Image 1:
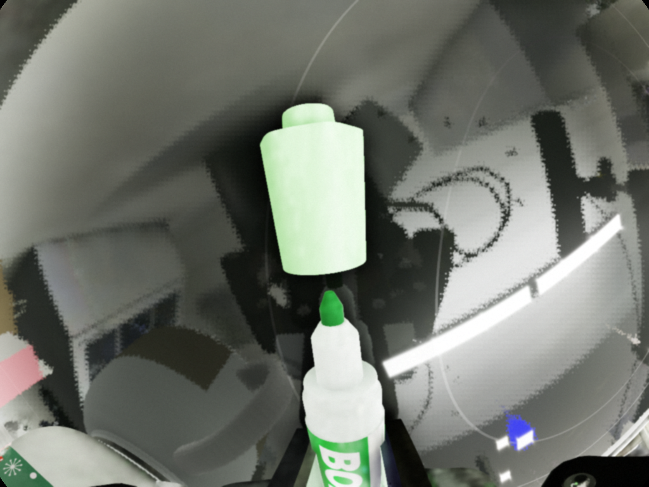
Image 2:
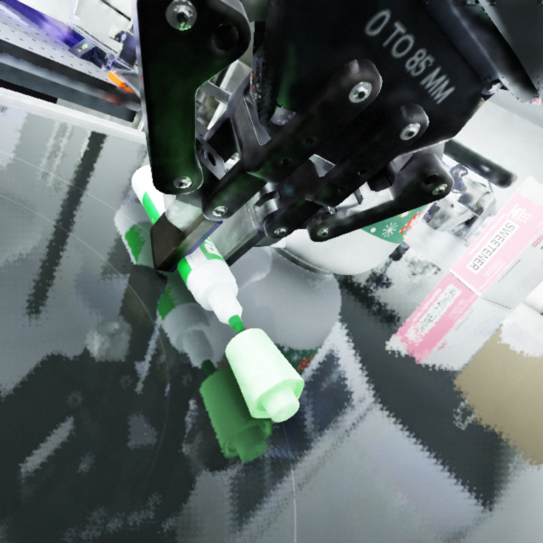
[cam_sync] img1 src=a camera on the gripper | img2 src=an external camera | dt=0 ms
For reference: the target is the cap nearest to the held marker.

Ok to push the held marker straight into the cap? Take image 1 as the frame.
Yes. It's lined up and straight, so guide it straight in.
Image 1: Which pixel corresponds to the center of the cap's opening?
(324, 263)
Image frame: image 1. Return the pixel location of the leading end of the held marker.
(329, 291)
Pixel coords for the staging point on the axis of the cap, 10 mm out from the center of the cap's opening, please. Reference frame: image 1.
(330, 313)
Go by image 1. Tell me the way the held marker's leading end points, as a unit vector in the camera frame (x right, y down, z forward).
[-0.12, -0.98, -0.14]
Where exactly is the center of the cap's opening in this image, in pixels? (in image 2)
(245, 344)
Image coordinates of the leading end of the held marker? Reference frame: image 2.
(241, 331)
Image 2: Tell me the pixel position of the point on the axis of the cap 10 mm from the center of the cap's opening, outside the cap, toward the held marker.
(233, 324)
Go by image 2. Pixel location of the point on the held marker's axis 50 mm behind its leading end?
(191, 249)
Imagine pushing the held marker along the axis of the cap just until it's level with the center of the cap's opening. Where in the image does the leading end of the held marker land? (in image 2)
(247, 341)
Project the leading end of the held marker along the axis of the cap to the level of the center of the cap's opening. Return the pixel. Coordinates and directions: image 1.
(326, 265)
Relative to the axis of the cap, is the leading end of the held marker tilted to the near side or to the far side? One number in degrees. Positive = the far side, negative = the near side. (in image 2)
1
